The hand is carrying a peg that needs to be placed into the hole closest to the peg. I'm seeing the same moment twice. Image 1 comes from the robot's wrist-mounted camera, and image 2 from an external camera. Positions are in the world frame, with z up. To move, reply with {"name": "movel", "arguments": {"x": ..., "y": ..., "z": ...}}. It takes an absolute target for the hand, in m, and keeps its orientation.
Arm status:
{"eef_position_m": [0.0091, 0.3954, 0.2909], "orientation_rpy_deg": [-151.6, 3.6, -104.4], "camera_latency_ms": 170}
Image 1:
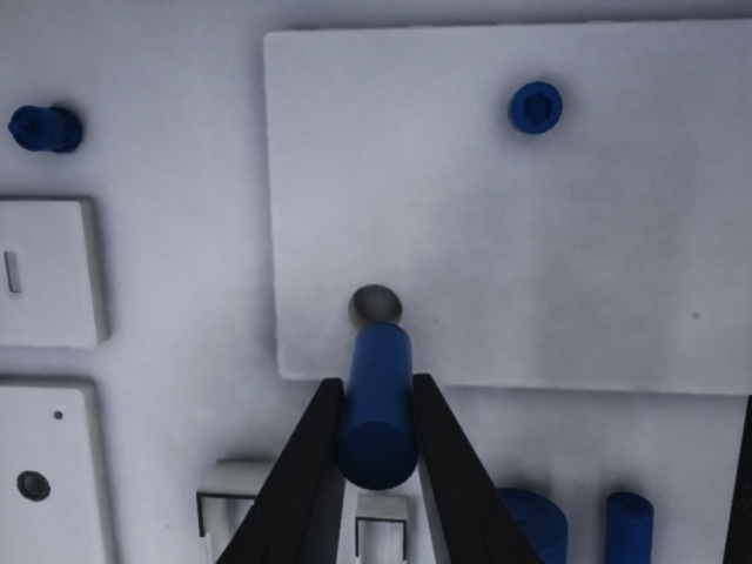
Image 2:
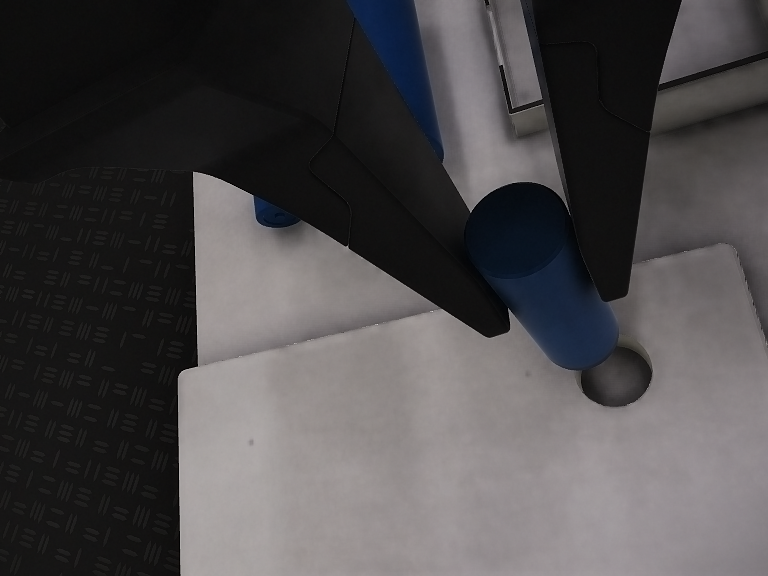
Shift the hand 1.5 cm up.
{"name": "movel", "arguments": {"x": 0.0091, "y": 0.3954, "z": 0.3059}}

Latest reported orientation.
[-151.6, 3.6, -104.4]
